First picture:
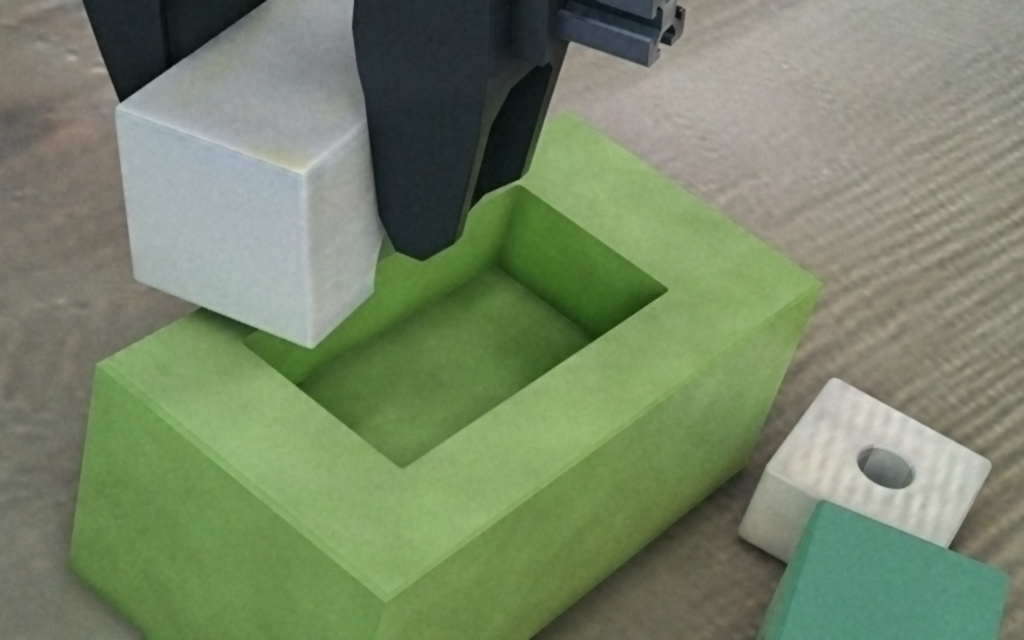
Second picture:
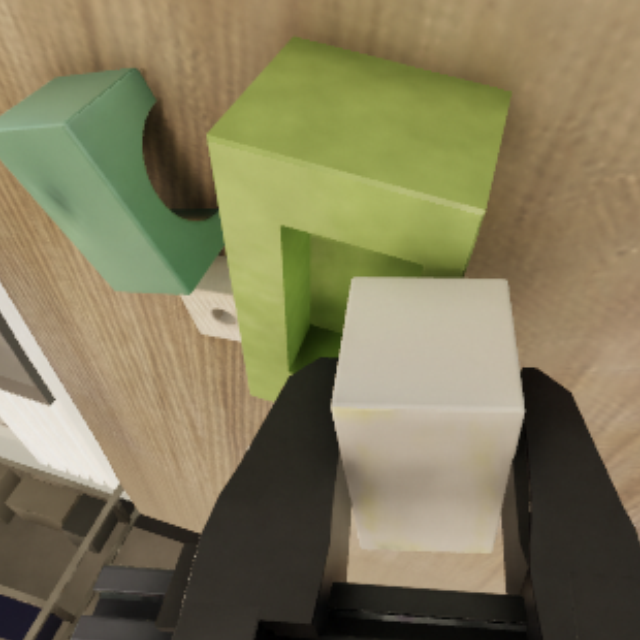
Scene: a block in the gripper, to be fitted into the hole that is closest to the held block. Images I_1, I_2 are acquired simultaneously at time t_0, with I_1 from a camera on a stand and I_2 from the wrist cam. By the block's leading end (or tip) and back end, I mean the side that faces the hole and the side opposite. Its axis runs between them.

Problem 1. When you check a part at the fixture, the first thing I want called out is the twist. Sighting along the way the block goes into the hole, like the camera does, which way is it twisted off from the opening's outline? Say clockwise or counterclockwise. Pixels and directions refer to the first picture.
counterclockwise
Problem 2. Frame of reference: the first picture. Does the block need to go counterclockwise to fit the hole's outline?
No
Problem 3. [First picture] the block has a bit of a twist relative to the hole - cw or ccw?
ccw
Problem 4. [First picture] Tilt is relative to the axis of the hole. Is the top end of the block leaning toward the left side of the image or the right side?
Left side
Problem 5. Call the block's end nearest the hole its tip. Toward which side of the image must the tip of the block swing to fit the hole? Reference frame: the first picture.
Left
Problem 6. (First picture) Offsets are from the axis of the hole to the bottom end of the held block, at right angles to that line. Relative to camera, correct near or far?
Near
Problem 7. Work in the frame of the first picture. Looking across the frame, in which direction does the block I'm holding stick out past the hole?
To the left.
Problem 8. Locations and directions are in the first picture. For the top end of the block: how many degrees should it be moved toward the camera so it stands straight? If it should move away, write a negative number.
+2°
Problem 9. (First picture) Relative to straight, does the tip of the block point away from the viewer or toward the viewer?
toward
